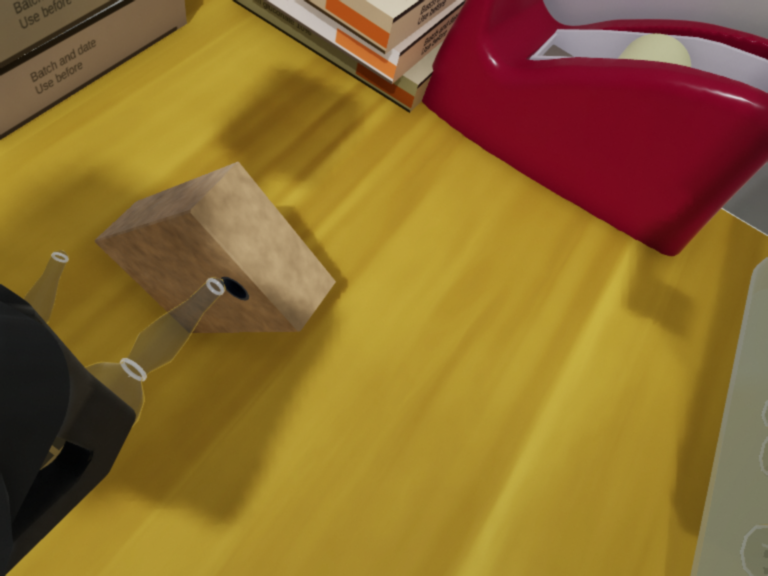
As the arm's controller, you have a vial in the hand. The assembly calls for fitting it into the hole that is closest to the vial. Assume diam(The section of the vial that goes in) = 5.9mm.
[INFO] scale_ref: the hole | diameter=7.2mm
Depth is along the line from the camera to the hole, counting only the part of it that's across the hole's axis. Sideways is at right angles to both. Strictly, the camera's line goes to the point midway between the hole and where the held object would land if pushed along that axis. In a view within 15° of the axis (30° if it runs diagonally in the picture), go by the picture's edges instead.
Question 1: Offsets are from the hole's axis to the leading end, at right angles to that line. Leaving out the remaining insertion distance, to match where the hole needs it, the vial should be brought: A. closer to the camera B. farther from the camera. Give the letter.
B

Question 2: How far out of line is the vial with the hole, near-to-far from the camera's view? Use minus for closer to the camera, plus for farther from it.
-2.4 mm

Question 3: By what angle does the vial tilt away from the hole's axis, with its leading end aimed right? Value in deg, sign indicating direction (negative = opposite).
+3

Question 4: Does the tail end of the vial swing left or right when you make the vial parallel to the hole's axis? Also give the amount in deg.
right, 3°

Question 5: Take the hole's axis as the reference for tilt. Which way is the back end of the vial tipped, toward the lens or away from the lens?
Toward the lens

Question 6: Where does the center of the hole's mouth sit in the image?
[234, 288]

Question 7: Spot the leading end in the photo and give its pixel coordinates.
[222, 279]

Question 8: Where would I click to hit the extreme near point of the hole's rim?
[238, 284]

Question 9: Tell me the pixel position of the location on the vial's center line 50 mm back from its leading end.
[69, 434]

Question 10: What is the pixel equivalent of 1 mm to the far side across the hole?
1.5

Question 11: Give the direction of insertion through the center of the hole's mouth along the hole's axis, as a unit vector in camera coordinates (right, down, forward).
[0.46, -0.71, 0.53]

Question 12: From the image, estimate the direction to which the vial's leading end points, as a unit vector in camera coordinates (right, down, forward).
[0.44, -0.63, 0.64]

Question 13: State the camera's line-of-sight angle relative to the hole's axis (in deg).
67°

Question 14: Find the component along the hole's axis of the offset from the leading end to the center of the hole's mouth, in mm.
1.1 mm

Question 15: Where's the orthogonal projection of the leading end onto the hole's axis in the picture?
[232, 291]

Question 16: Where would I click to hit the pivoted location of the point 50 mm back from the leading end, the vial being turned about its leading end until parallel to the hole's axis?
[78, 447]

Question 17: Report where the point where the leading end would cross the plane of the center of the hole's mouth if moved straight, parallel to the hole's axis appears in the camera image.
[225, 276]
